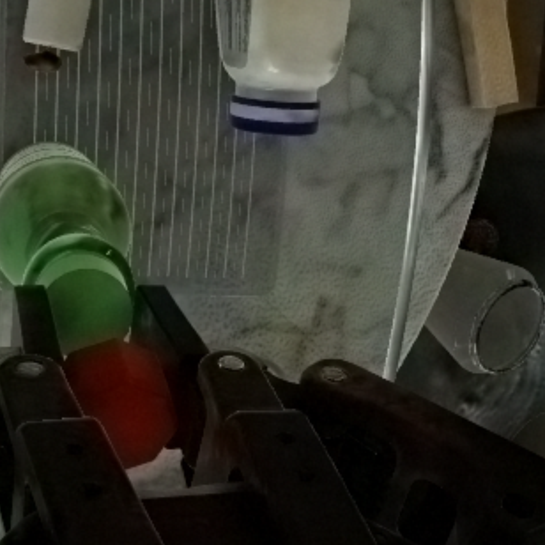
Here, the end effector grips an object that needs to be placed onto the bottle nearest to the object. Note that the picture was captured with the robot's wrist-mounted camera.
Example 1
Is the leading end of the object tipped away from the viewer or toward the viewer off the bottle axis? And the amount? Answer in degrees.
14° toward
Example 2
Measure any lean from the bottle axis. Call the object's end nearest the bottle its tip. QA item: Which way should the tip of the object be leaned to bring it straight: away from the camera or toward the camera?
The tip should be leaned 14° away from the camera.
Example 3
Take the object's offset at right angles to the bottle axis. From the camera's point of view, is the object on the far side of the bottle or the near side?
The far side
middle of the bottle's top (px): [85, 315]
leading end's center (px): [107, 388]
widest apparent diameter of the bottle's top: 97 px
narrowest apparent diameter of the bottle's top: 90 px
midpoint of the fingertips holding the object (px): [86, 323]
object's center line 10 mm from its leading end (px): [116, 420]
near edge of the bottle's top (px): [72, 270]
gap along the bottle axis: 21 mm
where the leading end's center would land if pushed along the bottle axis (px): [96, 351]
